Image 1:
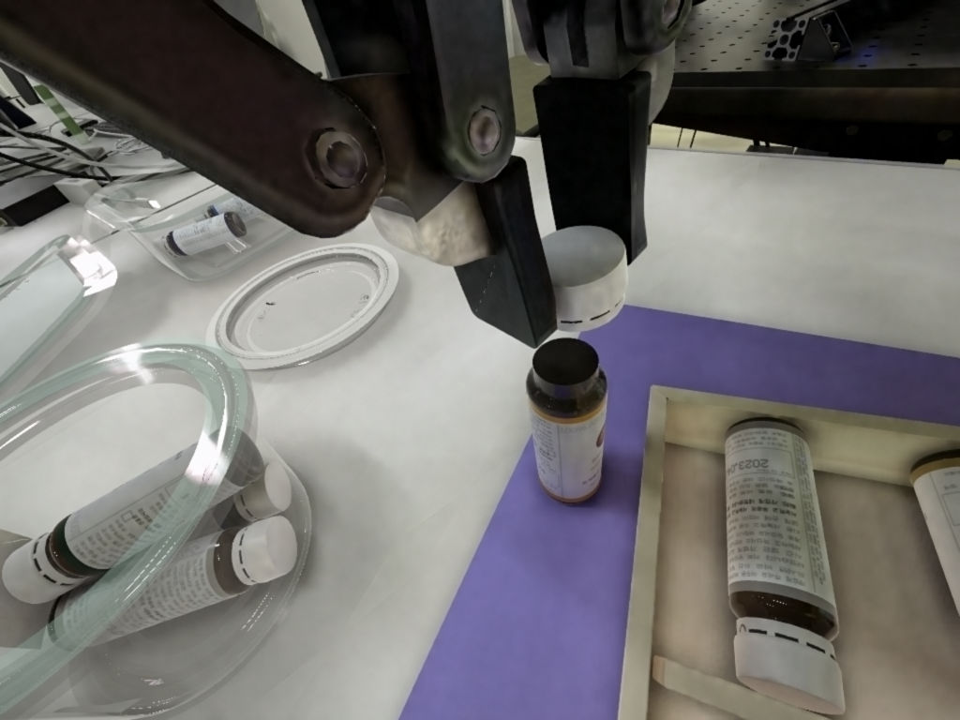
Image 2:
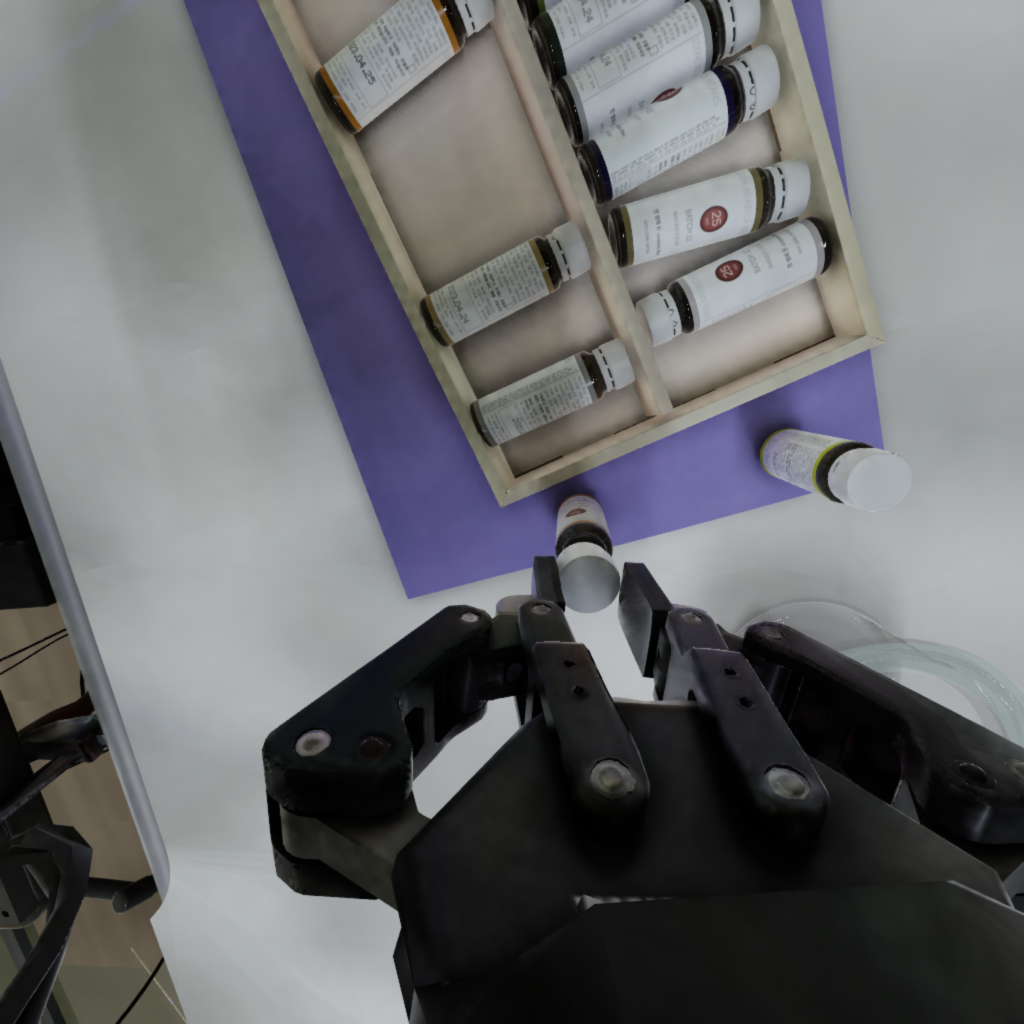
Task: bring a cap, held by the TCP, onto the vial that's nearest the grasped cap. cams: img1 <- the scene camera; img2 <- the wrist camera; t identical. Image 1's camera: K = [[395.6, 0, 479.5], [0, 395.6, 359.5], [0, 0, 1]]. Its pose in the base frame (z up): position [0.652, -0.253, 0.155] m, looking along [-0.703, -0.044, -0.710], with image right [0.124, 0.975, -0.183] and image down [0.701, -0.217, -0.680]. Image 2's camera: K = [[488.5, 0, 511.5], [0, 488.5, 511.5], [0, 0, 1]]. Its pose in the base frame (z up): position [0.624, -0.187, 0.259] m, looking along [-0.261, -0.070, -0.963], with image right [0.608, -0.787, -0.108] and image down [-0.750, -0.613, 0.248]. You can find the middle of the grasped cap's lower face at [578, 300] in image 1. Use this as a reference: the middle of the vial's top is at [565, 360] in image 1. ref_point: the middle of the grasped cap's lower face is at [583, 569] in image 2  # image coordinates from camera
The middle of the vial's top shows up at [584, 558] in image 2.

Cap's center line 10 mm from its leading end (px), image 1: [574, 266]
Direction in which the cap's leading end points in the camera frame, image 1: [0.28, 0.63, 0.73]
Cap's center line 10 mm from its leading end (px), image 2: [587, 580]
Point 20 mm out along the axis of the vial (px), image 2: [586, 576]
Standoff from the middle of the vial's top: 21.8 mm
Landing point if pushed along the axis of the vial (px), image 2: [581, 549]
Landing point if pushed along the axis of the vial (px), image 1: [579, 362]
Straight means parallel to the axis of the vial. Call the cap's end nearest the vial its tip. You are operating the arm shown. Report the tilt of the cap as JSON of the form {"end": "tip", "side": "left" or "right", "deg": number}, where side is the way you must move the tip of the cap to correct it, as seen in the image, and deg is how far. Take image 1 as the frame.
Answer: {"end": "tip", "side": "left", "deg": 5}
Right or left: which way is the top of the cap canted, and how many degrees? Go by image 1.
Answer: Left, 5 degrees
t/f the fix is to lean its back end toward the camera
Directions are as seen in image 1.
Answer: false
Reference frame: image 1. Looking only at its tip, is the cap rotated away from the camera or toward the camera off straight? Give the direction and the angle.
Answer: Away from the camera, 4°
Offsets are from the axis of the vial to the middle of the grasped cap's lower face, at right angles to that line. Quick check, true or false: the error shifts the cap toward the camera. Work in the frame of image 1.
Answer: True
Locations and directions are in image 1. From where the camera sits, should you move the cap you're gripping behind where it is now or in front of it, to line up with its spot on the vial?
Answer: Behind
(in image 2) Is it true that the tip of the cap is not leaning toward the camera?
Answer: No
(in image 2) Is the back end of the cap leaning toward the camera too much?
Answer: No
